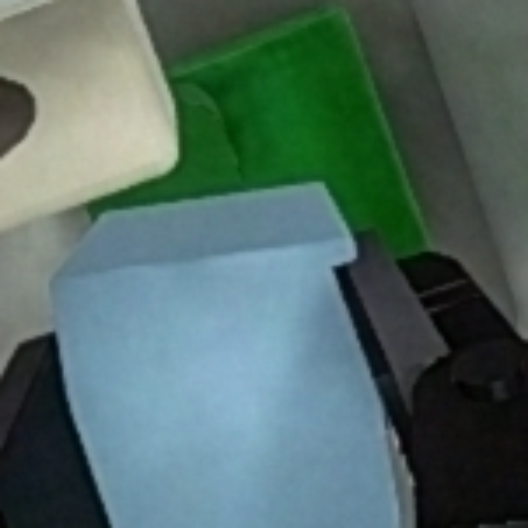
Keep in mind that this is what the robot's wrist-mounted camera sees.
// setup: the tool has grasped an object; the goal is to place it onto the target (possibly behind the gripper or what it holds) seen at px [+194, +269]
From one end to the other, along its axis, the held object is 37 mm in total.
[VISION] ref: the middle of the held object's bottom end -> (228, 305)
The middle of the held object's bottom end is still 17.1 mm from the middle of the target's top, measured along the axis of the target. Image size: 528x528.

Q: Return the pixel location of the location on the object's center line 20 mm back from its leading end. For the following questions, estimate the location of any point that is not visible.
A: (225, 353)
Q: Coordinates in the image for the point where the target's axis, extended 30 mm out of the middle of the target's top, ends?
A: (201, 345)
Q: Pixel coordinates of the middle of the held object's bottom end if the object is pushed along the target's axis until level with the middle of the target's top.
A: (221, 266)
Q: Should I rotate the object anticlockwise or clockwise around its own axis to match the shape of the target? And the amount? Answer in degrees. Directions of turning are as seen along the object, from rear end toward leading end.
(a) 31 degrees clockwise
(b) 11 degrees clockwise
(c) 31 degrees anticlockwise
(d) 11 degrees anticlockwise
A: d
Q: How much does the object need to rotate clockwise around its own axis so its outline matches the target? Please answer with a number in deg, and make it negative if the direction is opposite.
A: -11
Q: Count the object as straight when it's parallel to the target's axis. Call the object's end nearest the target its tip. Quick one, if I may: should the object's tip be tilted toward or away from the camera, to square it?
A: Toward
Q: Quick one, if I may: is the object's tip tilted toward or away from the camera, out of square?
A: Away
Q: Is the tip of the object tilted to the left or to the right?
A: The tip is tilted to the right.
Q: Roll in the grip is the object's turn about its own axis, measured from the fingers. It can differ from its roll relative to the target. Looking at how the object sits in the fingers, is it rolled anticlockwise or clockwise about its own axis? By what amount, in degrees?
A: Clockwise, 11 degrees
